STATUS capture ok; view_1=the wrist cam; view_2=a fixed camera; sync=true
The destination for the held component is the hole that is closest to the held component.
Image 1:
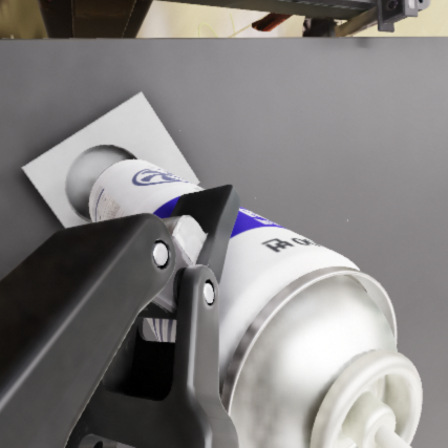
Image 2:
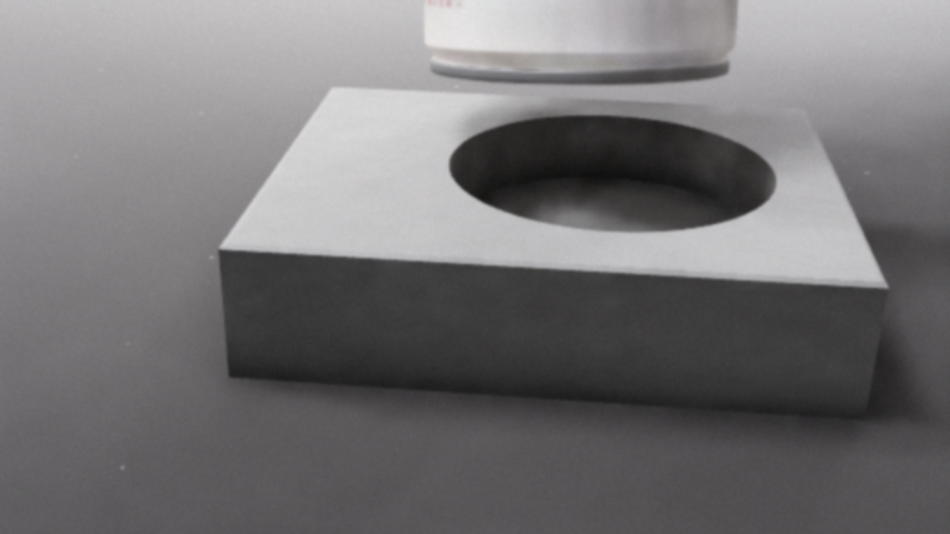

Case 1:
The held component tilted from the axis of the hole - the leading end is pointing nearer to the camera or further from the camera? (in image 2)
nearer
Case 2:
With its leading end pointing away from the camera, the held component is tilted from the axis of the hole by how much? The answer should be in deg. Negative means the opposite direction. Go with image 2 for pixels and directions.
-11
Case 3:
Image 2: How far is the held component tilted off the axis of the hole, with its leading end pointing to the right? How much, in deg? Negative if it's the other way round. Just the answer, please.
2
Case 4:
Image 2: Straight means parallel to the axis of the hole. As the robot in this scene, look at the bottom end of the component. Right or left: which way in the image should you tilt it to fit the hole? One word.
left
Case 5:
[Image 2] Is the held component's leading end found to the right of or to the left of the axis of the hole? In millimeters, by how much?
left, 7.4 mm
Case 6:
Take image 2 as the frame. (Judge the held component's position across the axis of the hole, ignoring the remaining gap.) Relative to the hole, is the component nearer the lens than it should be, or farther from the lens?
Farther
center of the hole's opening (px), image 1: x=106, y=184
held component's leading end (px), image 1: x=129, y=198
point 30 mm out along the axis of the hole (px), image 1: x=110, y=189
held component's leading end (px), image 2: x=578, y=71
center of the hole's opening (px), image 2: x=611, y=166
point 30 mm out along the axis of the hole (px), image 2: x=621, y=9
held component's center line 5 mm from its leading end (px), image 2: x=578, y=46
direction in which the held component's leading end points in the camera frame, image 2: [0.00, 0.97, 0.24]
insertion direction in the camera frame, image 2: [-0.02, 0.90, 0.43]
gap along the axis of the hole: 13.4 mm
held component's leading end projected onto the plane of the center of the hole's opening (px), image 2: x=574, y=136
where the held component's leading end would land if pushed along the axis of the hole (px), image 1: x=126, y=196
